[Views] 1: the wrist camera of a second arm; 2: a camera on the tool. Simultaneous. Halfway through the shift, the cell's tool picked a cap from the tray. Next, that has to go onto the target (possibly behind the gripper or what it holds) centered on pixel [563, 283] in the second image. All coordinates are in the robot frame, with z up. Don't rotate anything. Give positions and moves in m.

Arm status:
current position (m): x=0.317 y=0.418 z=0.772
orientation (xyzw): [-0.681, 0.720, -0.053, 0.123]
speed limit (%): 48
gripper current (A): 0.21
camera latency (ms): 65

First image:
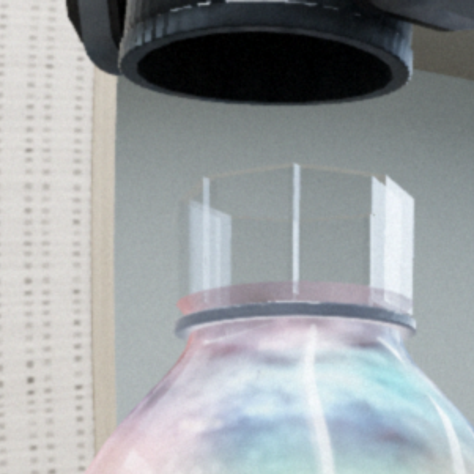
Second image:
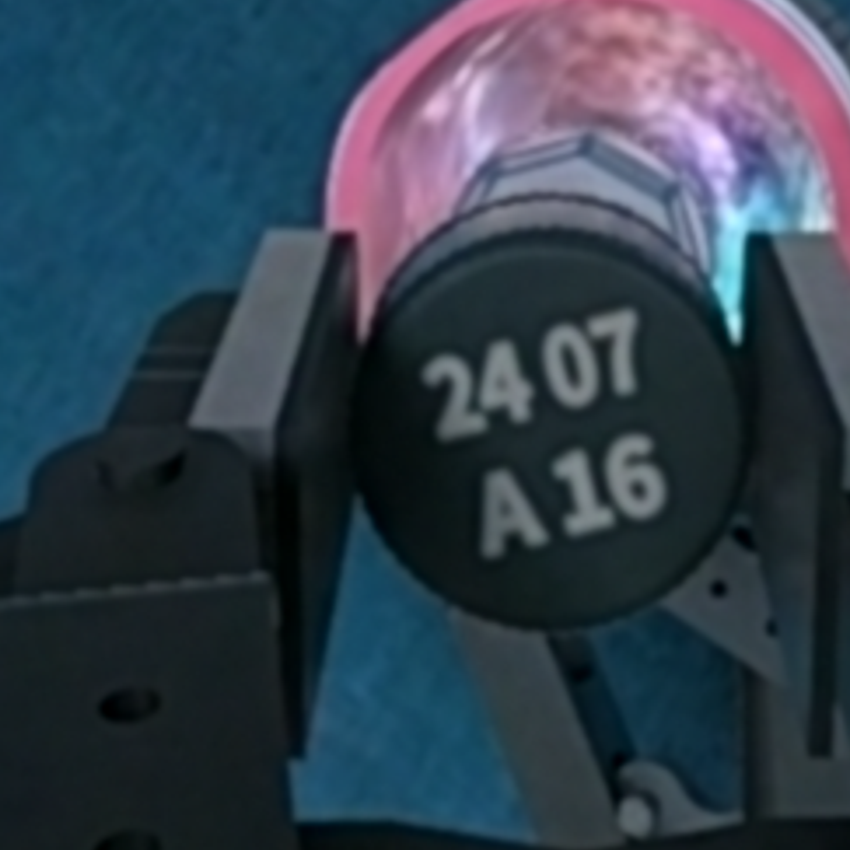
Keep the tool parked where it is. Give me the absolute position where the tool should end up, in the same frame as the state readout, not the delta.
x=0.317 y=0.418 z=0.772
